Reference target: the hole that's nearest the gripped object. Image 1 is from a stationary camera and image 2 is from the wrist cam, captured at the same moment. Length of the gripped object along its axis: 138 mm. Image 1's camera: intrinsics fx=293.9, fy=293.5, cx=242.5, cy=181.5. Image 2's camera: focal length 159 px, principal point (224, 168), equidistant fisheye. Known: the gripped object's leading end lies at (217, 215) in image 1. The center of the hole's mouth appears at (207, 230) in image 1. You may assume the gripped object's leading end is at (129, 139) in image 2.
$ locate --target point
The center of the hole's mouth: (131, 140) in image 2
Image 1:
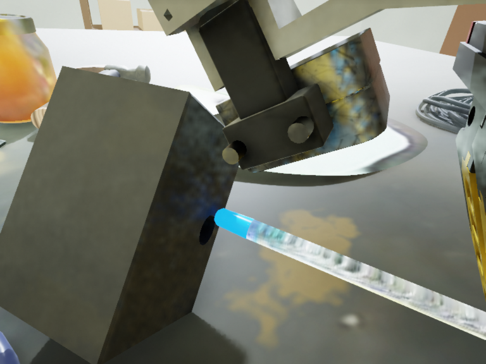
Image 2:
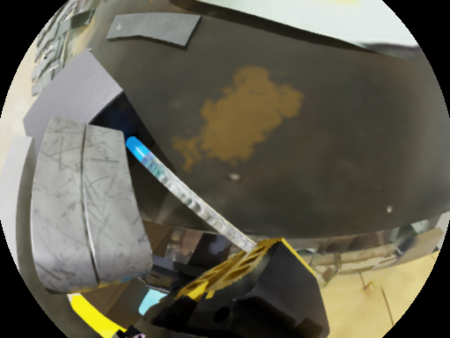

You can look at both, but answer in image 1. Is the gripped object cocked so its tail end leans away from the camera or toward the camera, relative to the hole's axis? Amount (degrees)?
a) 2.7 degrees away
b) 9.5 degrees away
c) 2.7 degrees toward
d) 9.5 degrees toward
a
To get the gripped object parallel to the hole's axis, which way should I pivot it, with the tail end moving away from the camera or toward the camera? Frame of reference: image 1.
toward
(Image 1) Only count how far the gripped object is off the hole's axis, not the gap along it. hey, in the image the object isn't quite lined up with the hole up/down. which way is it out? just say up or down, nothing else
up
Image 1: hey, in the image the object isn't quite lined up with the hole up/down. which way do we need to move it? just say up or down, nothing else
down
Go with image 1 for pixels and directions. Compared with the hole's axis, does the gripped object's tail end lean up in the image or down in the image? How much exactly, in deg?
2.9 degrees down
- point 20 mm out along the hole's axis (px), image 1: (252, 246)
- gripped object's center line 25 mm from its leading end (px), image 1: (274, 238)
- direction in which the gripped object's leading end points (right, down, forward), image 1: [-0.90, -0.33, 0.28]
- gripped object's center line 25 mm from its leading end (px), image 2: (158, 169)
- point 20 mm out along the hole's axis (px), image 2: (151, 162)
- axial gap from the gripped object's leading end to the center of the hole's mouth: 2 mm
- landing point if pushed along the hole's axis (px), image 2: (127, 137)
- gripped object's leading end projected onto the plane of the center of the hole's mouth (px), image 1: (212, 213)
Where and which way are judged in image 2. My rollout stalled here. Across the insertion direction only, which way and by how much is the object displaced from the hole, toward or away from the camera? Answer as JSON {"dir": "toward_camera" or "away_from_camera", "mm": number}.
{"dir": "toward_camera", "mm": 7}
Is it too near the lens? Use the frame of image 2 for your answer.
Yes
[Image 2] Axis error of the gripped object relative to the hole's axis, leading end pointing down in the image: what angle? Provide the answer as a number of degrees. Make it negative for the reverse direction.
+2.6
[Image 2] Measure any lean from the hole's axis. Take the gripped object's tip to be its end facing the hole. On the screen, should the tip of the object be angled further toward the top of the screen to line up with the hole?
Yes
